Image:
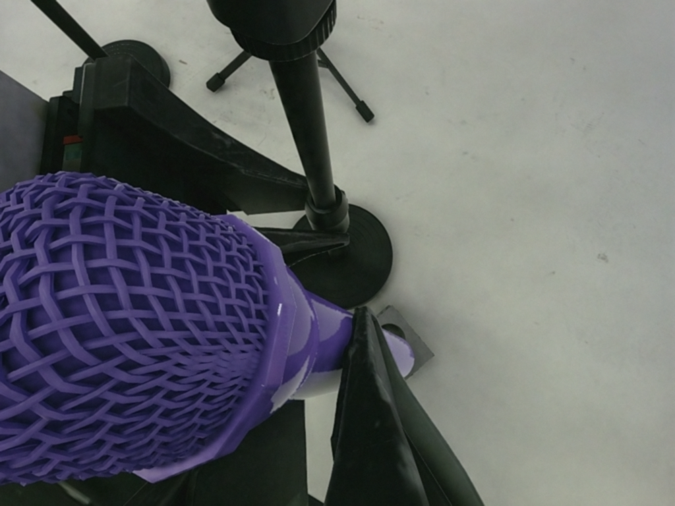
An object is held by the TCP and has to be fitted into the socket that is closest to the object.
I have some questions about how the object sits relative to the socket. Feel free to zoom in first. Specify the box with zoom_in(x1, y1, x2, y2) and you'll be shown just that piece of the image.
zoom_in(330, 300, 440, 410)
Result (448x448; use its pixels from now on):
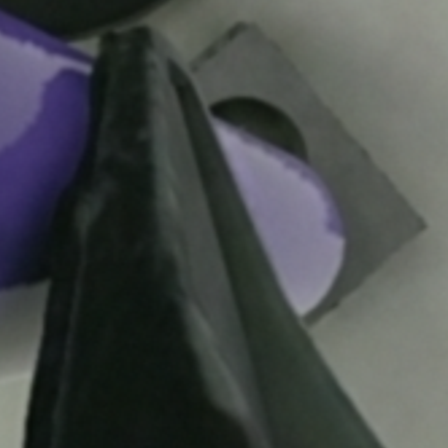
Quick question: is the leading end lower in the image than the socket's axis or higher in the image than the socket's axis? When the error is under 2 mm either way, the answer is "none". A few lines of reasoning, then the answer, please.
Leading end at [280, 237], socket at [244, 161]
Gap along the axis ≈ 12.2 mm
Pushed straight in, it lands at [271, 228]
Its miss has a component of 67.0 px down in the image
Scale that way ≈ 4.94 px/mm
Offset = 67.0 / 4.94 = 13.6 mm
Answer: lower
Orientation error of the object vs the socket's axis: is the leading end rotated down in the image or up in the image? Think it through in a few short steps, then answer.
Leading end at [280, 237]
50 mm back along its center line: [212, 227]
If it were straight, that would be at [330, 285]
The difference has a component of 53.4 px up in the image
At about 6.59 px/mm, that's 53.4 / 6.59 = 8.1 mm
Its back end leans asin(8.1 / 50) = 9° that way, so its leading end points down in the image
Answer: down
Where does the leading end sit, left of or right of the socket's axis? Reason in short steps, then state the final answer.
Leading end at [280, 237], socket at [244, 161]
Gap along the axis ≈ 12.2 mm
Pushed straight in, it lands at [271, 228]
Its miss has a component of 23.6 px right
Scale that way ≈ 4.78 px/mm
Offset = 23.6 / 4.78 = 4.9 mm
Answer: right
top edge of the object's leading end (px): [279, 171]
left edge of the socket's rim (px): [181, 160]
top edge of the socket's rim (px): [242, 96]
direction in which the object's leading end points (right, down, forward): [0.40, 0.35, 0.85]
